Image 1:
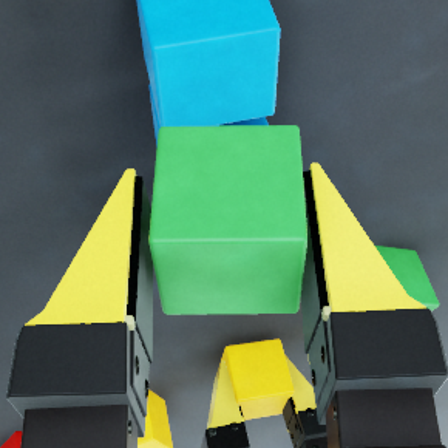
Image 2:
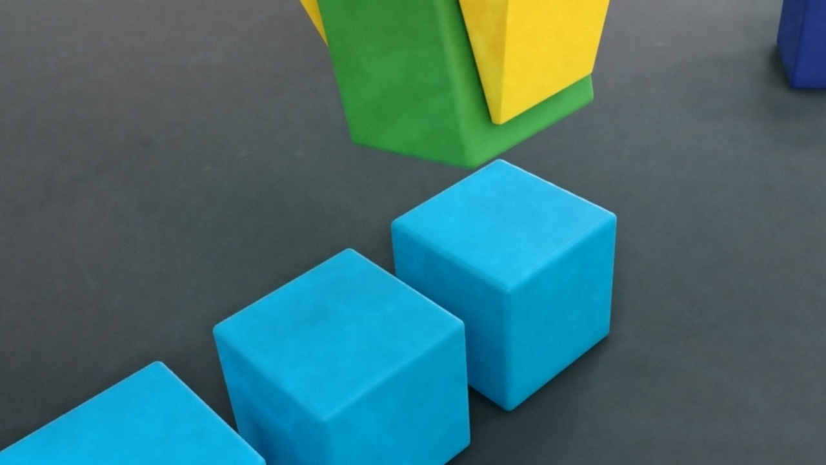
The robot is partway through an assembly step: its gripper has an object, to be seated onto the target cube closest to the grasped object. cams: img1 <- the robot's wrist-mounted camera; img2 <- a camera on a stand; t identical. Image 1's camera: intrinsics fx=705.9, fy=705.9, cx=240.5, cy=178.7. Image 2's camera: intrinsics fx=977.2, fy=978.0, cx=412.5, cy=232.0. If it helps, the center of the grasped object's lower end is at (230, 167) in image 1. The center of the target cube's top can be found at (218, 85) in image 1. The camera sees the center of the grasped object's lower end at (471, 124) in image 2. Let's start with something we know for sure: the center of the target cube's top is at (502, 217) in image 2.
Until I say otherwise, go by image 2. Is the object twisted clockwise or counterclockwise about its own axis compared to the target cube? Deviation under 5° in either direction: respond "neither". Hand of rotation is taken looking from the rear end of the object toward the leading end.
neither
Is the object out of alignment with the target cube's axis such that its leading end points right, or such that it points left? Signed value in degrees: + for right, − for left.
9
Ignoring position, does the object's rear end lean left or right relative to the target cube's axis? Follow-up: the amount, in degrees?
9° left
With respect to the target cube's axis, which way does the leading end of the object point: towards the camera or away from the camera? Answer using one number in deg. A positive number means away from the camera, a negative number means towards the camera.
-10
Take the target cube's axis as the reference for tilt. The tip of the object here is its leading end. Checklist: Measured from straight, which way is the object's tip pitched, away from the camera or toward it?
The tip is pitched 10° toward the camera.
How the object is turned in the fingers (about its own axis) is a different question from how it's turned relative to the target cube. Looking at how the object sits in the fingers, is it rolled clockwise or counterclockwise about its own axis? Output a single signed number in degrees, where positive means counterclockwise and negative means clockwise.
0
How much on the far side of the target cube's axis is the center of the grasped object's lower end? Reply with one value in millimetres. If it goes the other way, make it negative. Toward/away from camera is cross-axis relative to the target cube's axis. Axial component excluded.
-2.2
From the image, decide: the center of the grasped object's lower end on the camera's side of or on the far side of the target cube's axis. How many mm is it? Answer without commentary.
2.2 mm to the camera's side
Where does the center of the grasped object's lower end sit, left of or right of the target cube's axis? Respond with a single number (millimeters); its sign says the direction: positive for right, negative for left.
-5.0
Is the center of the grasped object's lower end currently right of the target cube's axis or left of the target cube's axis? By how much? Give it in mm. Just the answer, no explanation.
5.0 mm left
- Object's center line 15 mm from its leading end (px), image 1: (229, 221)
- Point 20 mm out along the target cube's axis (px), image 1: (237, 148)
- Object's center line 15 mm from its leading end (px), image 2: (455, 38)
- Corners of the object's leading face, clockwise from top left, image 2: (350, 146), (471, 85), (597, 101), (471, 172)
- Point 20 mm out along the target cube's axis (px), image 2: (500, 122)
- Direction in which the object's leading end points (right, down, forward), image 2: [0.21, 0.88, 0.42]
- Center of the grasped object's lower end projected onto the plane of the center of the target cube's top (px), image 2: (475, 224)
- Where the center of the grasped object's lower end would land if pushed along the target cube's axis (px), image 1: (210, 101)
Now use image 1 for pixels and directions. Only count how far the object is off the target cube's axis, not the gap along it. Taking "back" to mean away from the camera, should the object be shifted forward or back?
forward
